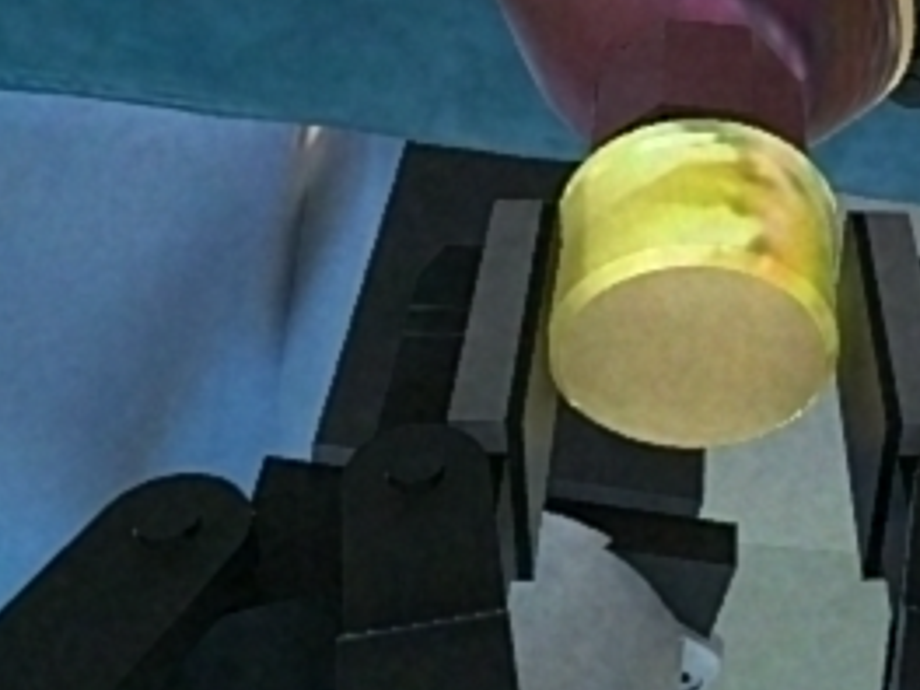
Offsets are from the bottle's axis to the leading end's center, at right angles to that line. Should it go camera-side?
Yes.
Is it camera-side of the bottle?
No.
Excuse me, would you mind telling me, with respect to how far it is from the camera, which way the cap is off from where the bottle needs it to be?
Too far from the camera
